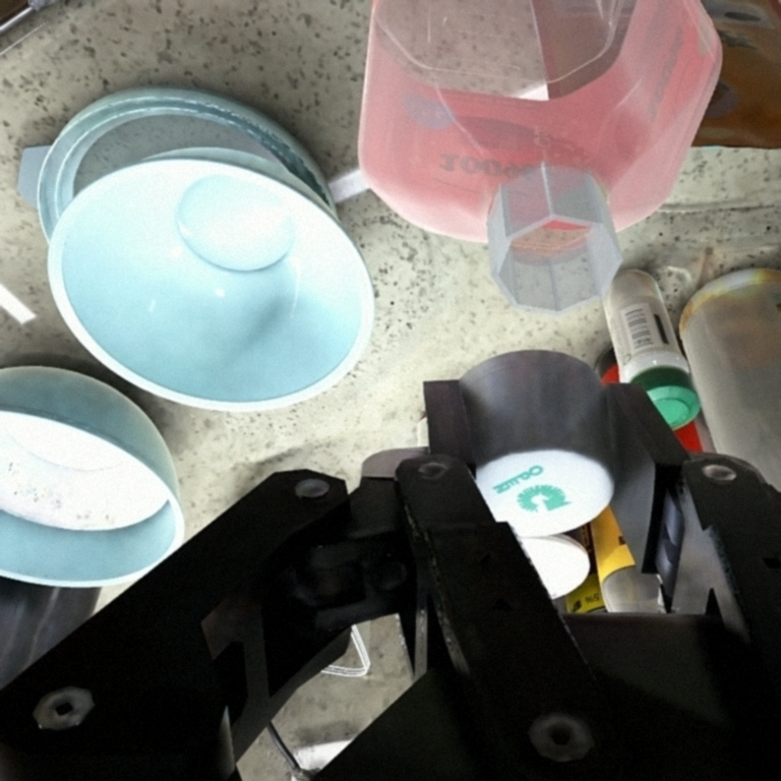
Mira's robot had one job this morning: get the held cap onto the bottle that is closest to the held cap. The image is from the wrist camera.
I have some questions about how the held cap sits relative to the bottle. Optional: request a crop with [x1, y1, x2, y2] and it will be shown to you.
[301, 90, 781, 570]
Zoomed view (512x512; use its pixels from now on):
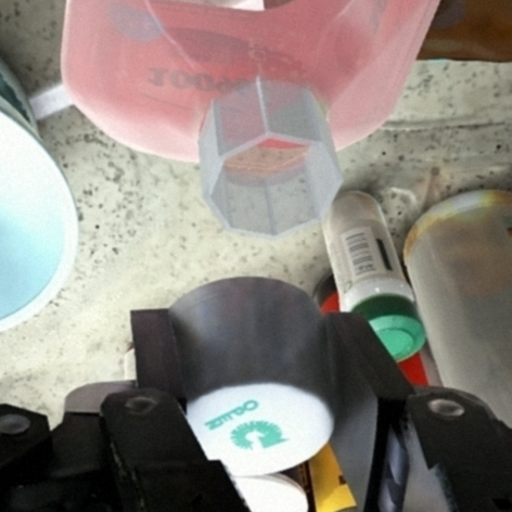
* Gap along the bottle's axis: 22.5 mm
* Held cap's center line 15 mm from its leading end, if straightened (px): x=246, y=394
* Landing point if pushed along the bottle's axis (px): x=230, y=257
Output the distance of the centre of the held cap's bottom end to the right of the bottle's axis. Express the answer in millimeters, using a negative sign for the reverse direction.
-10.1
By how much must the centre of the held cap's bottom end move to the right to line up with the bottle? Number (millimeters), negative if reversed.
10.1
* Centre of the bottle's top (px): x=271, y=189
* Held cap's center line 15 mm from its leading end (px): x=247, y=395
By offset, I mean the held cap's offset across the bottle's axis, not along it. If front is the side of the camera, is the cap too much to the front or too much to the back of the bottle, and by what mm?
Too much to the back, 16.4 mm.
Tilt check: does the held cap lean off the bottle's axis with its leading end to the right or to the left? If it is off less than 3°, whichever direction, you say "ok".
ok
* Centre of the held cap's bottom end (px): x=239, y=334
